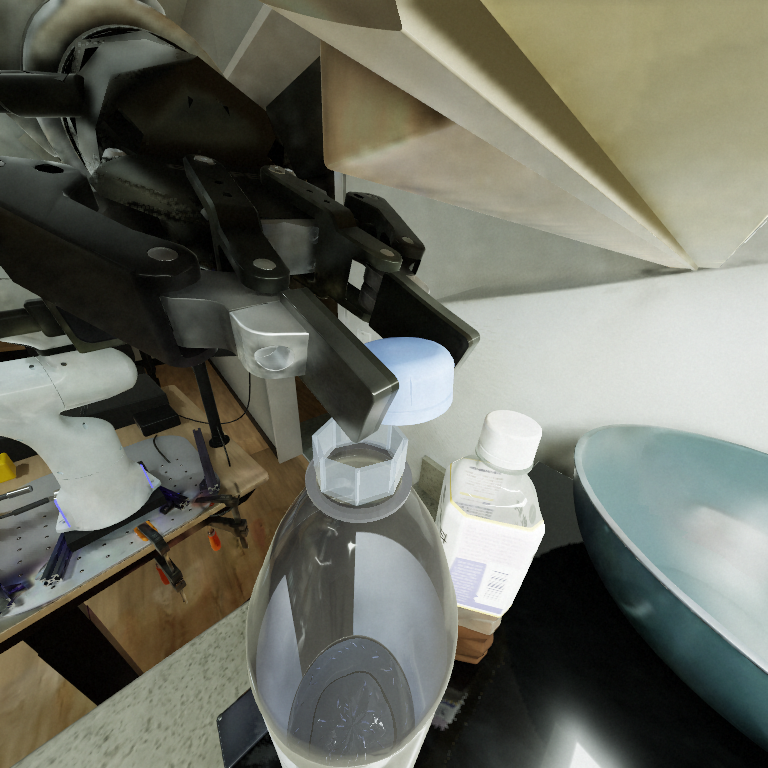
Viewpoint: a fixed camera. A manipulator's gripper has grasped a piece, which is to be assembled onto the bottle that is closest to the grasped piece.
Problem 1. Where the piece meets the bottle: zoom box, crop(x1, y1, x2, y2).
crop(270, 230, 550, 510)
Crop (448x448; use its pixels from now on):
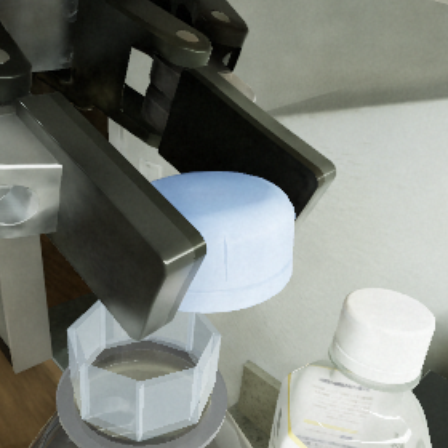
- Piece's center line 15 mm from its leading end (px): (203, 191)
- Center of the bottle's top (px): (145, 331)
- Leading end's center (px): (206, 265)
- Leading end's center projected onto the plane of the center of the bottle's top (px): (203, 300)
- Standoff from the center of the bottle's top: 7.9 mm

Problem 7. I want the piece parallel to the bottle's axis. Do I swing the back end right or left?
Right

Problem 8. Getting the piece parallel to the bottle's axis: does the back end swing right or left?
Right

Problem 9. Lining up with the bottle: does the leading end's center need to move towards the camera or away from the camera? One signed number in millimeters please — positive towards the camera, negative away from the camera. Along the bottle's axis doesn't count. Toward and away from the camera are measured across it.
11.4

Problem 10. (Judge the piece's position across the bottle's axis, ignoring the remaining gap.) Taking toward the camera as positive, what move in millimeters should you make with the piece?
11.4 mm
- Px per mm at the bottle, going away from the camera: 3.5
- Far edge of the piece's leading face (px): (204, 231)
